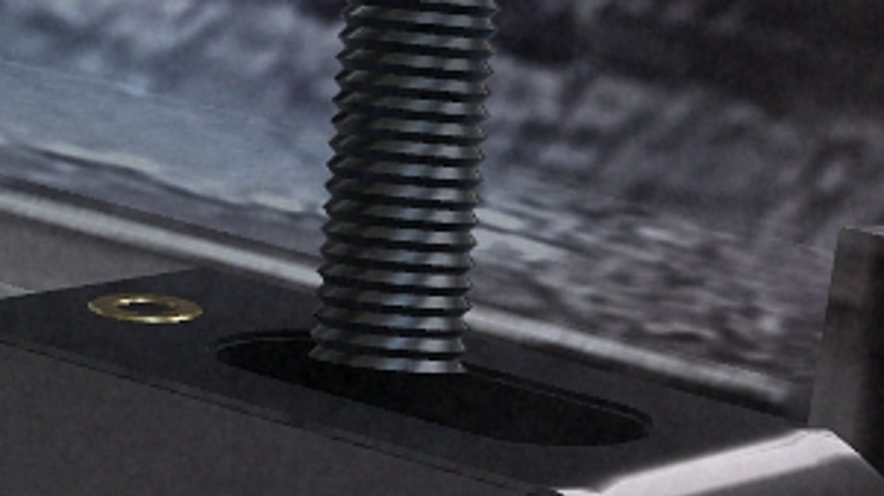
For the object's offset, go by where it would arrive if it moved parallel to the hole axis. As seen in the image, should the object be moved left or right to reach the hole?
Right

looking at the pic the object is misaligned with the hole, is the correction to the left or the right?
to the right

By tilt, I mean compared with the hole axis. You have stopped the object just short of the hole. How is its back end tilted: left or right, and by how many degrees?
Right, 2°

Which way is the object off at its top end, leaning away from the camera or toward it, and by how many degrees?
Away from the camera, 9°
